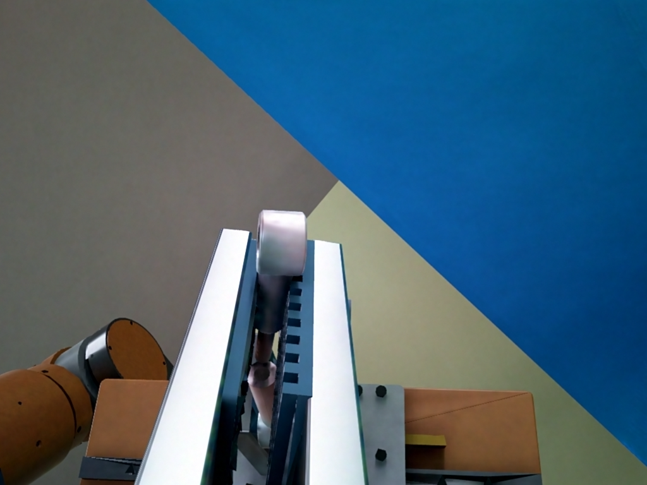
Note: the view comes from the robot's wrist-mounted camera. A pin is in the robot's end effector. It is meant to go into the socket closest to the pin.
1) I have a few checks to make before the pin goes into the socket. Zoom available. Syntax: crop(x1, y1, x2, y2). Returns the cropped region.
crop(170, 260, 320, 410)
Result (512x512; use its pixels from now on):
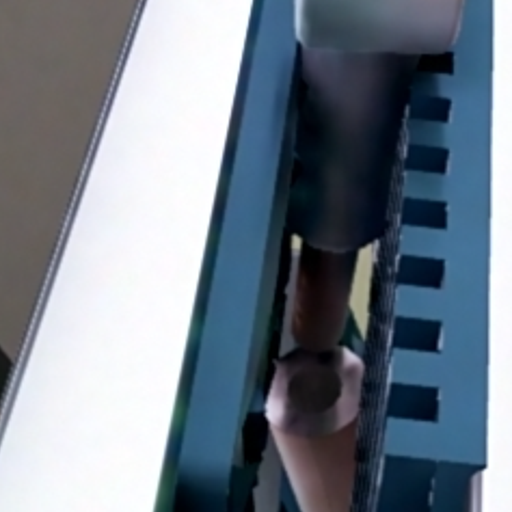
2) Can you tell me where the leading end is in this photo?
(316, 330)
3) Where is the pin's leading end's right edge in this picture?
(343, 326)
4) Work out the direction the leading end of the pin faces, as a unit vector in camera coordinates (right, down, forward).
[-0.15, 0.62, 0.77]
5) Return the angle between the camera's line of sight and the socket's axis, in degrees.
29°
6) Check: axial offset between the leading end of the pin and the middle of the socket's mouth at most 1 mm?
Yes
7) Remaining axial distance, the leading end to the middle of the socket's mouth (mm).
0.6 mm
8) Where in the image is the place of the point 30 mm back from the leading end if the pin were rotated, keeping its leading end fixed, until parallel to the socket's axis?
(245, 24)
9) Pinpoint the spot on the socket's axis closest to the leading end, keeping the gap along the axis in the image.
(313, 385)
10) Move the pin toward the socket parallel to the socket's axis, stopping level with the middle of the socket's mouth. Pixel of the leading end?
(317, 335)
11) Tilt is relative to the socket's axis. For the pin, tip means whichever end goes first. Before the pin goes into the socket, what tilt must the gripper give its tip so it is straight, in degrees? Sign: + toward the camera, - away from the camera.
+4°
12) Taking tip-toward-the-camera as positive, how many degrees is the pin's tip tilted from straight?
-4 degrees
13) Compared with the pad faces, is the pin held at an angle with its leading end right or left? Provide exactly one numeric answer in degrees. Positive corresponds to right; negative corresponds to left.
0
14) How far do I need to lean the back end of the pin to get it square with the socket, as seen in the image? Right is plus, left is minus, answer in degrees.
-10°
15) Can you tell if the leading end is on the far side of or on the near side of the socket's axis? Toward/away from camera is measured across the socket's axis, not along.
Far side
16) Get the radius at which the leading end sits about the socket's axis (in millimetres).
3.7 mm
